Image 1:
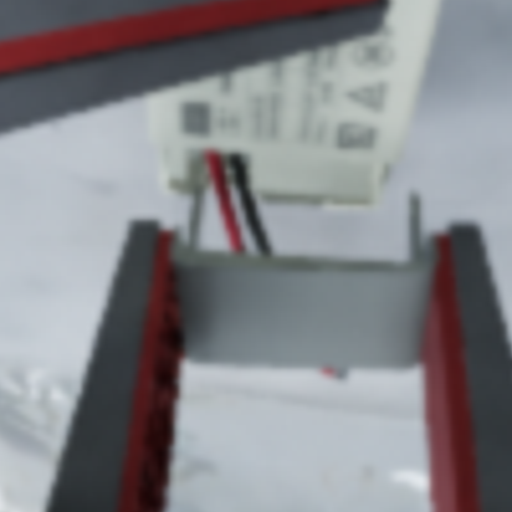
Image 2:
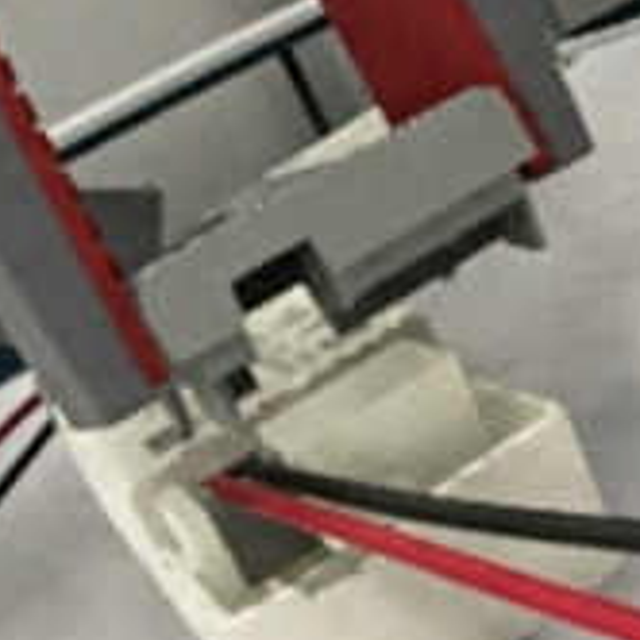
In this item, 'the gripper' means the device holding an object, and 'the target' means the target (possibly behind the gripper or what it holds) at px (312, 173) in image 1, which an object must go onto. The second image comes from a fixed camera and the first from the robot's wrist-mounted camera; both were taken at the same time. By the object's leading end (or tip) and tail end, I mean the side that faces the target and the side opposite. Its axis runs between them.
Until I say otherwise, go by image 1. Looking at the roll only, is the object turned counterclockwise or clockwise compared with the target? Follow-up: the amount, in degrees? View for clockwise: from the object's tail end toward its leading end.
Counterclockwise, 4°
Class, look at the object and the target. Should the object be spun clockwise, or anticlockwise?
clockwise
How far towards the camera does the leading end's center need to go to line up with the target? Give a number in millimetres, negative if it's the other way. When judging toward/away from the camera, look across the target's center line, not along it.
+9.1
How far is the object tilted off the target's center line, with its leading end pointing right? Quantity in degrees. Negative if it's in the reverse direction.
-1
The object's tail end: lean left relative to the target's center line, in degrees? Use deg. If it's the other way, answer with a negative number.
-1
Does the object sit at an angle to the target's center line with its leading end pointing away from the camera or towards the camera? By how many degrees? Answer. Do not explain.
Away, 10°
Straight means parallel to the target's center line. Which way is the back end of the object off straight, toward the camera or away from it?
Toward the camera, by 10°.
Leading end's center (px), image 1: [305, 237]
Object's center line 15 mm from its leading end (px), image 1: [303, 306]
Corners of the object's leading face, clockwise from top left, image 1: [194, 186], [418, 192], [407, 282], [202, 277]
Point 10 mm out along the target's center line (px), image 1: [310, 225]
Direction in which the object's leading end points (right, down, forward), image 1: [0.08, -0.69, 0.72]
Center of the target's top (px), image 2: [353, 391]
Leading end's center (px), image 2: [362, 351]
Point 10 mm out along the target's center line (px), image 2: [313, 309]
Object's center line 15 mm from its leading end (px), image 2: [287, 217]
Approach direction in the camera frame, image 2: [0.44, 0.86, 0.25]
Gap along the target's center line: 6.3 mm
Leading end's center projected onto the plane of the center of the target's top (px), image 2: [388, 406]
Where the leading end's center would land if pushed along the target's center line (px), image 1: [307, 205]
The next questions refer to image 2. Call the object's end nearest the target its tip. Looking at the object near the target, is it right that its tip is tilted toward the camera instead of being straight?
Yes
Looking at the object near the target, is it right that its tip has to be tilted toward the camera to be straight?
No
